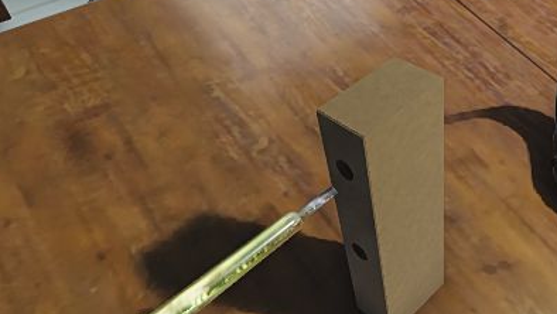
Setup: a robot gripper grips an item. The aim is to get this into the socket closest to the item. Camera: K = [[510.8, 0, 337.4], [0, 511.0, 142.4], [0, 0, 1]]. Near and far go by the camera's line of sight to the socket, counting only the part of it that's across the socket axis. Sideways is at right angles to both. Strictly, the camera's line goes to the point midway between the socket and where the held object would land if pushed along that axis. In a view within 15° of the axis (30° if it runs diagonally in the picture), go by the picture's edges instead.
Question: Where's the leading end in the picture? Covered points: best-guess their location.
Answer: (334, 189)
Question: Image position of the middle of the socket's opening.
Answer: (344, 169)
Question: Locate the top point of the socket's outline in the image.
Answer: (336, 159)
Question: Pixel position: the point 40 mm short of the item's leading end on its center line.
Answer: (220, 277)
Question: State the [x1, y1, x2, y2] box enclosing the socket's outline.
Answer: [335, 159, 353, 180]
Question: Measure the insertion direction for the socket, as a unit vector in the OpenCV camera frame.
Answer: [0.72, -0.53, 0.44]
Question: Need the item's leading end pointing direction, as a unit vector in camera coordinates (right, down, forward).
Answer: [0.73, -0.52, 0.45]
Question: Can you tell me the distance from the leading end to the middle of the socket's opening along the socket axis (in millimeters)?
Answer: 3.2 mm
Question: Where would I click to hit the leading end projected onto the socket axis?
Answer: (336, 176)
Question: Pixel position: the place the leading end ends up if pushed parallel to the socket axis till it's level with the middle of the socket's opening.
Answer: (342, 183)
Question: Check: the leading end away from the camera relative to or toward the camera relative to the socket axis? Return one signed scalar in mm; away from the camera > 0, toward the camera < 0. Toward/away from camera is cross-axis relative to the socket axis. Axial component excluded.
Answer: +6.6
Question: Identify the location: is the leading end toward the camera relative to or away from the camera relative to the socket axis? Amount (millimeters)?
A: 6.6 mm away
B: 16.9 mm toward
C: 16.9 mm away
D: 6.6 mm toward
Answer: A
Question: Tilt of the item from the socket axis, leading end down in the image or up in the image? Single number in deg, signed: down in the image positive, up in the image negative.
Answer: +1
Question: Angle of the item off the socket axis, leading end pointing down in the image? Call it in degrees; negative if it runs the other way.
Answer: +1
